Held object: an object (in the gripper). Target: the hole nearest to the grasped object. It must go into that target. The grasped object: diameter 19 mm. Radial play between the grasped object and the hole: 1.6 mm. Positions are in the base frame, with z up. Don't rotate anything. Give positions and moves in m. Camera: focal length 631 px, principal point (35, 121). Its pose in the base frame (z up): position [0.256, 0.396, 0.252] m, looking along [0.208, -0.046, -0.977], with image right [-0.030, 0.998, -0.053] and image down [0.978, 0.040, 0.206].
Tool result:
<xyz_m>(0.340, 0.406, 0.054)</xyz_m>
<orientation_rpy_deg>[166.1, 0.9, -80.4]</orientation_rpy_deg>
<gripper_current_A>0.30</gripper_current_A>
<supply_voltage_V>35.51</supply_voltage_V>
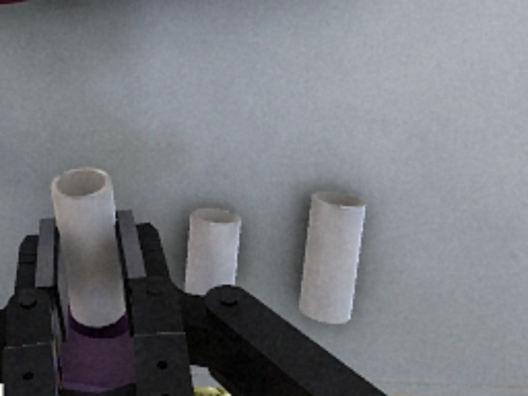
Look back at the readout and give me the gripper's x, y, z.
(0.340, 0.406, 0.054)
